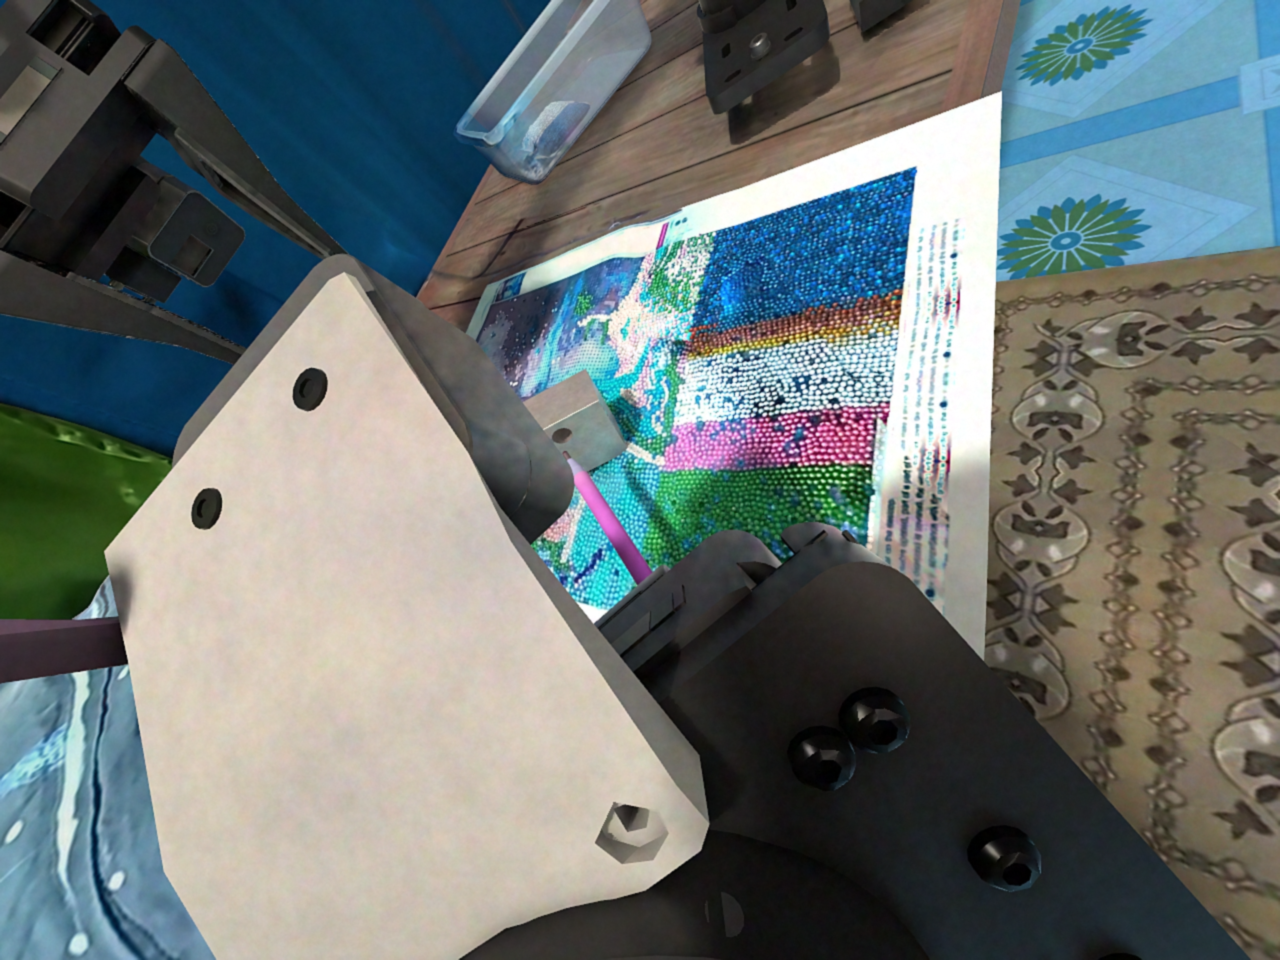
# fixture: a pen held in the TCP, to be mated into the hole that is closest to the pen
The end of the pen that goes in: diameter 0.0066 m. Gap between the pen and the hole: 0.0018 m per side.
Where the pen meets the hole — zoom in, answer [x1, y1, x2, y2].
[480, 350, 650, 520]
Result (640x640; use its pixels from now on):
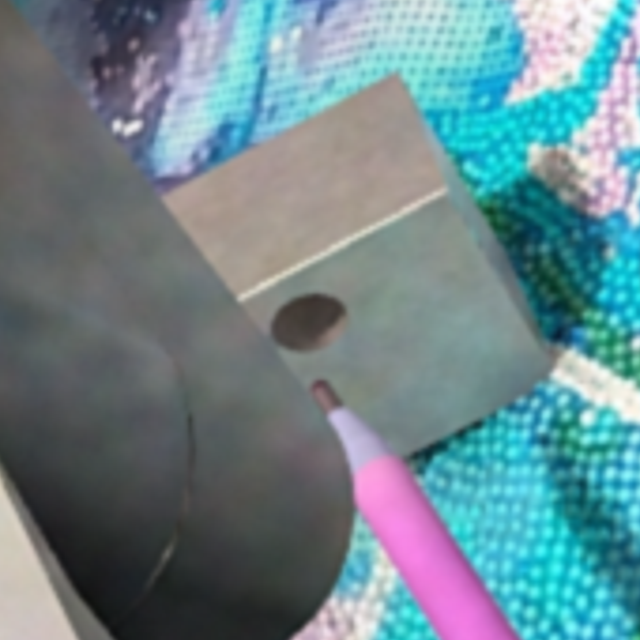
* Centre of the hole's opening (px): [310, 323]
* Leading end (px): [318, 386]
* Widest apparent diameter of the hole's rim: 79 px
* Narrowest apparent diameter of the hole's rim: 56 px
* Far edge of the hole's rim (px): [318, 349]
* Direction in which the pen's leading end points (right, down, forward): [-0.50, -0.67, 0.55]
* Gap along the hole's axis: 19 mm
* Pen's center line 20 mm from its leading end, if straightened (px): [358, 512]
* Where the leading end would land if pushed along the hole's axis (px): [285, 282]
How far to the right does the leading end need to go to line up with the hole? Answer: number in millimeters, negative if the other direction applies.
1
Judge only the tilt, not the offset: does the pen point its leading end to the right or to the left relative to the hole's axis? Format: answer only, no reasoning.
Left
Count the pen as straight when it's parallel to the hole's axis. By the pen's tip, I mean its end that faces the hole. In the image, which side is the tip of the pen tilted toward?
Left
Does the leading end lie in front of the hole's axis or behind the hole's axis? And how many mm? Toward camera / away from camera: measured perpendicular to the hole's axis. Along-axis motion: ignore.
8 mm in front
